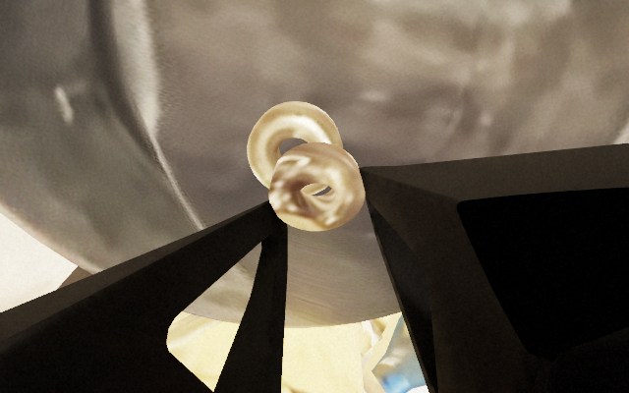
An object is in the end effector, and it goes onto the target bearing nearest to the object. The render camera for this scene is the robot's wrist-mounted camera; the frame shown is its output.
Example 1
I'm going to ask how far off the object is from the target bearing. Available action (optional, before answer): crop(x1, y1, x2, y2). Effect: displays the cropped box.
crop(190, 30, 440, 280)
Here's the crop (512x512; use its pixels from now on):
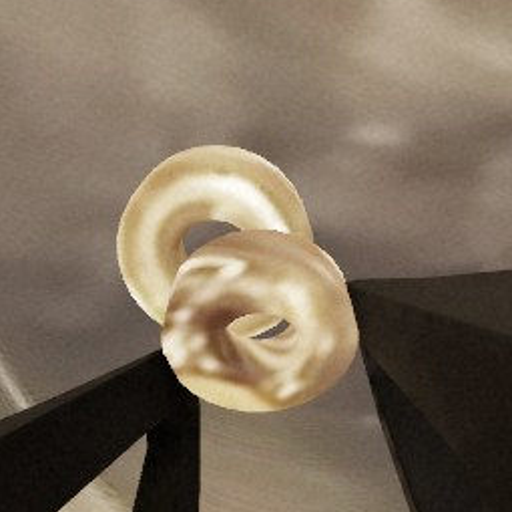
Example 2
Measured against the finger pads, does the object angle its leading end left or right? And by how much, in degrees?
0°
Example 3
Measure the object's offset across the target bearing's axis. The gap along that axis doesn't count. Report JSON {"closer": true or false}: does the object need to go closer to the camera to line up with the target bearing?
{"closer": true}
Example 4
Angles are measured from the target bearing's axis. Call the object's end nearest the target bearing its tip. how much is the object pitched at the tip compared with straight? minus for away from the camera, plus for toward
+8°
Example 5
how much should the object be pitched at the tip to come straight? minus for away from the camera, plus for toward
-8°
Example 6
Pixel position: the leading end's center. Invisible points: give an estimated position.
(258,311)
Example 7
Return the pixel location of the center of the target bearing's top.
(216,258)
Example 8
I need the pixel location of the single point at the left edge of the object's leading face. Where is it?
(168,307)
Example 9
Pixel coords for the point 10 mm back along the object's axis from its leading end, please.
(260,345)
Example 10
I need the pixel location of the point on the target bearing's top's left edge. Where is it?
(116,253)
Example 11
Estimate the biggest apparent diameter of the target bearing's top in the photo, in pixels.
198
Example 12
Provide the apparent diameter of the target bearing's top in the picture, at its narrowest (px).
184
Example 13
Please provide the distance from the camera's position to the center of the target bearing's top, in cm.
9.9 cm
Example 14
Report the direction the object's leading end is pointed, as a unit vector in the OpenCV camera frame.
[-0.02, -0.64, 0.77]
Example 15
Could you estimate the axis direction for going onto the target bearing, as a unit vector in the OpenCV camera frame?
[-0.01, -0.53, 0.85]
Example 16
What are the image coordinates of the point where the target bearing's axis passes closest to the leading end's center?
(212,284)
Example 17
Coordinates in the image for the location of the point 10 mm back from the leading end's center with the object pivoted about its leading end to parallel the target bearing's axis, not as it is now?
(259,339)
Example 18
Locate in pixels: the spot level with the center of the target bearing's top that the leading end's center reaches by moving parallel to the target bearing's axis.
(257,284)
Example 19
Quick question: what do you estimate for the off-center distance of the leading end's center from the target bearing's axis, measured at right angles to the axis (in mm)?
10.2
